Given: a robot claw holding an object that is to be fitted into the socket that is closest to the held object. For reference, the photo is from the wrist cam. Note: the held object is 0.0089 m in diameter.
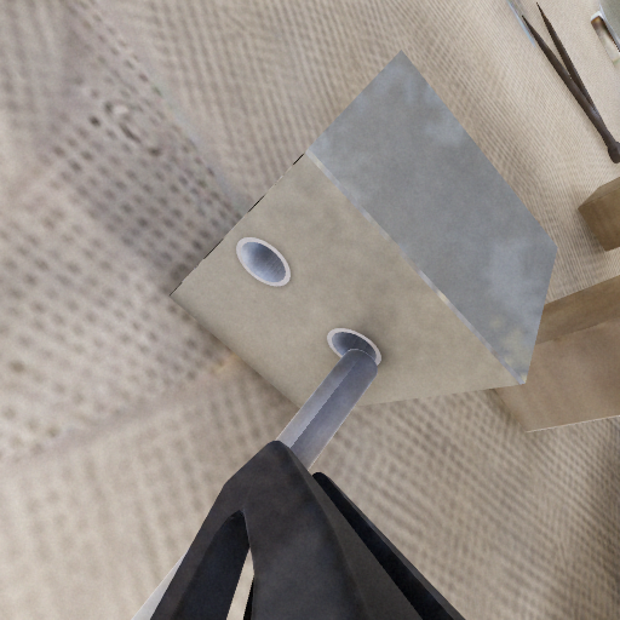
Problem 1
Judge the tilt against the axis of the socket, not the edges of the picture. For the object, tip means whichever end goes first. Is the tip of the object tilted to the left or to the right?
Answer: The tip is tilted to the right.

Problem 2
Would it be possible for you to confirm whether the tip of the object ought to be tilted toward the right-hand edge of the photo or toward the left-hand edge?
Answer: It ought to be tilted toward the left-hand edge.

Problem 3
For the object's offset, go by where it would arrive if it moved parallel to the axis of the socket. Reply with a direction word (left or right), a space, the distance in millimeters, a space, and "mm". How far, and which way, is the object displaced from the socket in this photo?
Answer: right 3.5 mm

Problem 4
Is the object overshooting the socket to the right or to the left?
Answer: right
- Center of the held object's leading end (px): (364, 359)
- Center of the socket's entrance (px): (353, 348)
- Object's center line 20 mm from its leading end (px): (315, 424)
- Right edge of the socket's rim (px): (375, 360)
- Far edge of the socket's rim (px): (348, 359)
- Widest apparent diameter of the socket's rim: 49 px
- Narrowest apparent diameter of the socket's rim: 25 px
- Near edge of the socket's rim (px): (359, 336)
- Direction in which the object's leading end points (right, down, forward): [0.59, -0.64, 0.49]
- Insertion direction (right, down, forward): [0.46, -0.70, 0.54]

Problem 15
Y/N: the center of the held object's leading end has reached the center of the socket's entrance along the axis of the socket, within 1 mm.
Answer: Yes
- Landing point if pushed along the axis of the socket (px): (366, 356)
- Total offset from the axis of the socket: 3.5 mm
